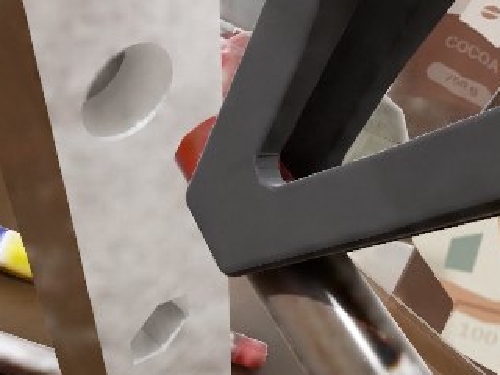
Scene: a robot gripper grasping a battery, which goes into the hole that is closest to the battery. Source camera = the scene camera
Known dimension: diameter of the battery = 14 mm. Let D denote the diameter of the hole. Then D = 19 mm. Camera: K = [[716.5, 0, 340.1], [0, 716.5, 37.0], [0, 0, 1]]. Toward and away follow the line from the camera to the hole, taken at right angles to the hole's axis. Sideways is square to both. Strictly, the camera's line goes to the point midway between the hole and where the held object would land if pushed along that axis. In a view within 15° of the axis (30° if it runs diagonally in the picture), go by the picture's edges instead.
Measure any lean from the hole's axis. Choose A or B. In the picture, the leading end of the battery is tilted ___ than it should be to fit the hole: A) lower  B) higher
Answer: B
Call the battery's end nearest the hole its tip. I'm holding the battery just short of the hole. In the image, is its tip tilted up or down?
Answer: Up
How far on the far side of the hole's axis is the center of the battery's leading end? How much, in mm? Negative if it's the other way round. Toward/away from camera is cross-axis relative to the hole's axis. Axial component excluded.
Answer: 1.4
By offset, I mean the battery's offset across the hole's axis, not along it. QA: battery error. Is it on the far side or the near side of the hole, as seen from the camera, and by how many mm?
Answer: Far side, 1.4 mm
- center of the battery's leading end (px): (208, 132)
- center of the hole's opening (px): (129, 92)
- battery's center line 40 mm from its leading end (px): (349, 345)
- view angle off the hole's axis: 50°
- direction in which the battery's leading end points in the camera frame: [-0.58, -0.68, 0.45]
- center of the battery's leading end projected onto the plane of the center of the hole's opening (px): (141, 85)
